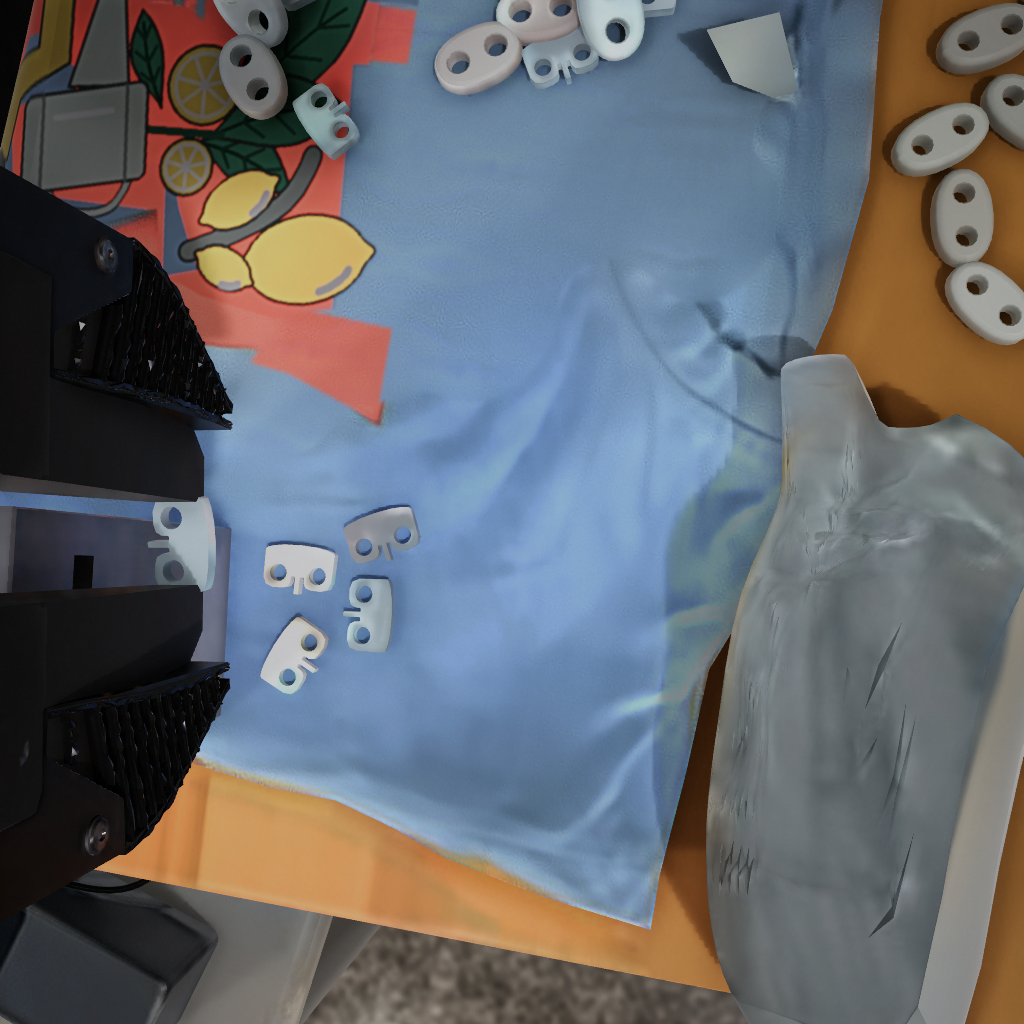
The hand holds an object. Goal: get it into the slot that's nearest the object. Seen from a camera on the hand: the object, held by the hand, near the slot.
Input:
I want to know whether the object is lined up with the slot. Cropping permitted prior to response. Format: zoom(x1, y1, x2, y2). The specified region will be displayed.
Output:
zoom(0, 320, 450, 770)
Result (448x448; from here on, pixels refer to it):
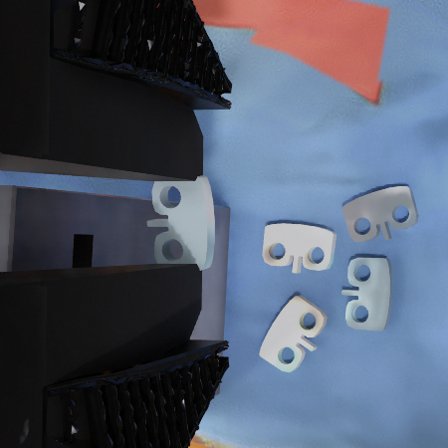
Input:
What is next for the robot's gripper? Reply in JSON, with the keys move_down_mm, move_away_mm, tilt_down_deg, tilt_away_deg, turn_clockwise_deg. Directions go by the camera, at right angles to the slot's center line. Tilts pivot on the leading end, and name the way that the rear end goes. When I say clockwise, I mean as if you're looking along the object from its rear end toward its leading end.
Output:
{"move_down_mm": 13.6, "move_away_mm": -3.0, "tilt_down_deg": 2, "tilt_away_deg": 1, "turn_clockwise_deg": 8}
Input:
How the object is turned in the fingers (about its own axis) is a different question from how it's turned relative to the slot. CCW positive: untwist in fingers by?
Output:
-7°
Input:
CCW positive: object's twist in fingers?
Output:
+7°
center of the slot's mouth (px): (80, 290)
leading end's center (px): (151, 222)
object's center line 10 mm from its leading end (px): (199, 222)
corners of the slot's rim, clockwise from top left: (74, 234), (93, 234), (86, 345), (67, 348)
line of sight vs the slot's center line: 60°
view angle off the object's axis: 62°
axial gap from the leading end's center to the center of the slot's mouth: 11.8 mm
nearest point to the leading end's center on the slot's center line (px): (138, 293)
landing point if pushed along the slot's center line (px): (94, 220)
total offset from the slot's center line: 13.9 mm
